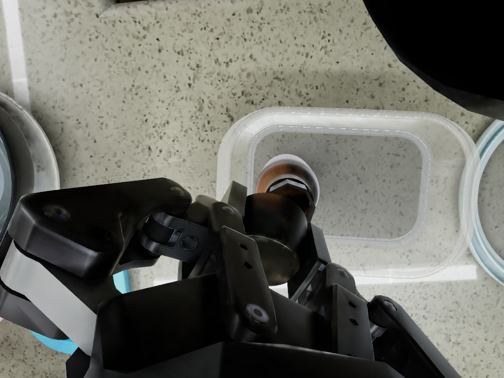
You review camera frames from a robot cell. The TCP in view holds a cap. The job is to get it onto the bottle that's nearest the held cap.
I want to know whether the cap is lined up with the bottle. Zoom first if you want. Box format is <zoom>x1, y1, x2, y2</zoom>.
<zoom>190, 150, 320, 280</zoom>
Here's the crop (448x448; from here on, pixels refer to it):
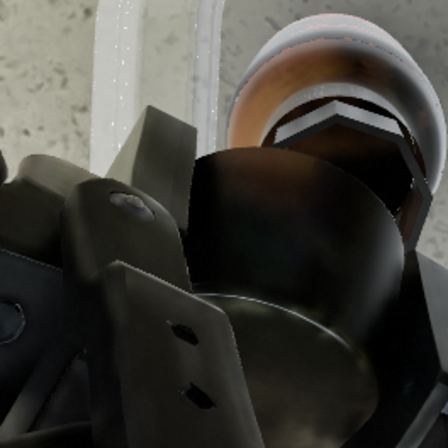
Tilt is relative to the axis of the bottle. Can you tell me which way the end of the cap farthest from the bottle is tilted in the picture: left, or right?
Left
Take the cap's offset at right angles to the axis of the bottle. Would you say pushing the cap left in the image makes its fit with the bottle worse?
Yes
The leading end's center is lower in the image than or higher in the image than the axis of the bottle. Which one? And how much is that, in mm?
Higher, 1.3 mm
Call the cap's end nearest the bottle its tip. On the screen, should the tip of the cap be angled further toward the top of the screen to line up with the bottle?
No
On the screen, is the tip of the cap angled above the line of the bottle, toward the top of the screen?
Yes
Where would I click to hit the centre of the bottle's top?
(341, 203)
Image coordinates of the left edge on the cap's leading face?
(153, 224)
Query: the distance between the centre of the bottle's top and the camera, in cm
22.5 cm
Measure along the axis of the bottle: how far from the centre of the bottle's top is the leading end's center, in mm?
Can't tell exactly when looking along the axis: probably 24 to 47 mm. A side view would settle it.
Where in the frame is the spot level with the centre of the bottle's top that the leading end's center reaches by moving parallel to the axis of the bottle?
(284, 194)
